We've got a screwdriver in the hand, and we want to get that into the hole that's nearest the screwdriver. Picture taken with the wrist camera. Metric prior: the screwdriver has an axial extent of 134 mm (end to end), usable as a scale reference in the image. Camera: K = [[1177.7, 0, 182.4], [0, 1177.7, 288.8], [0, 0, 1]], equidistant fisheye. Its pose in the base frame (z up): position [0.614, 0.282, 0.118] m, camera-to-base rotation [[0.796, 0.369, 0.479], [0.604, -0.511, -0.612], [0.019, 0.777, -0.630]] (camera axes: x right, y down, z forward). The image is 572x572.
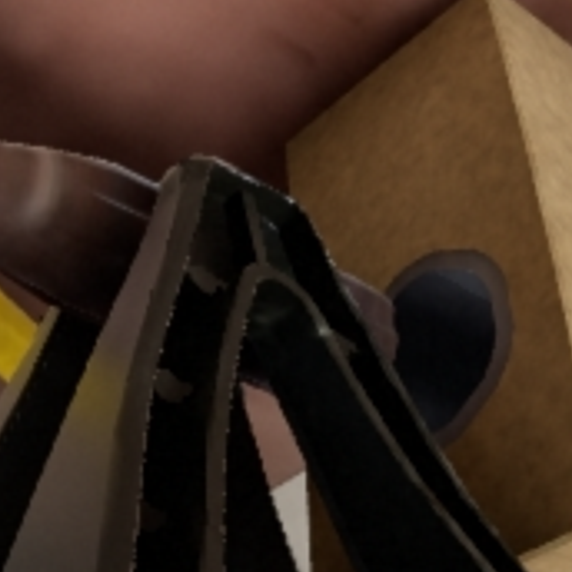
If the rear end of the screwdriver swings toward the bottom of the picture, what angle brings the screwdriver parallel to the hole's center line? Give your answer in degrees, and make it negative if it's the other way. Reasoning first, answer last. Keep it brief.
Leading end at (363, 357)
30 mm back along its center line: (131, 256)
If it were straight, that would be at (131, 248)
The difference has a component of 7.7 px toward the bottom of the picture
At about 10.82 px/mm, that's 7.7 / 10.82 = 0.7 mm
Its rear end leans asin(0.7 / 30) = 1° that way, so its leading end points toward the top of the picture
So: -1
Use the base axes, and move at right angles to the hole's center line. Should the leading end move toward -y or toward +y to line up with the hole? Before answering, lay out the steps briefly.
Move toward the bottom of the picture ≈ -3.3 mm, along [0.00, -0.74, 0.67]
Move further from the camera ≈ -3.4 mm, along [0.00, -0.67, -0.74]
y: -3.3 × -0.74 + -3.4 × -0.67 = 4.7 mm
So: +y
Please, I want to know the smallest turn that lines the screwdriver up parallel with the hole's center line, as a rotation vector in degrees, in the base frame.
[0, -2, 0]
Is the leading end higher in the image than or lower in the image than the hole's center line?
Lower
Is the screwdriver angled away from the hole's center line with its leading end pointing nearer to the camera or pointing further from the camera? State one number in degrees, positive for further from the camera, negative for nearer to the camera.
+1
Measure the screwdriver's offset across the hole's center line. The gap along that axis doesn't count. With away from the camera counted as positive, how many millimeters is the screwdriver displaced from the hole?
3.4 mm
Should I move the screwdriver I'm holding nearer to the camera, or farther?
I should move it nearer.
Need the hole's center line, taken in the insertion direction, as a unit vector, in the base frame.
[1.00, 0.00, 0.00]
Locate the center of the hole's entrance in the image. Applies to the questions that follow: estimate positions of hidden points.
(424, 352)
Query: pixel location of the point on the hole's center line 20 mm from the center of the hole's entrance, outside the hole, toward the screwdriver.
(282, 282)
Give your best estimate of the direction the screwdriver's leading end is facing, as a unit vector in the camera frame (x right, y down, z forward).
[0.80, 0.34, 0.50]
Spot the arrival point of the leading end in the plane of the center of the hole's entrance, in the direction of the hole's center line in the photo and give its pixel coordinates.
(392, 371)
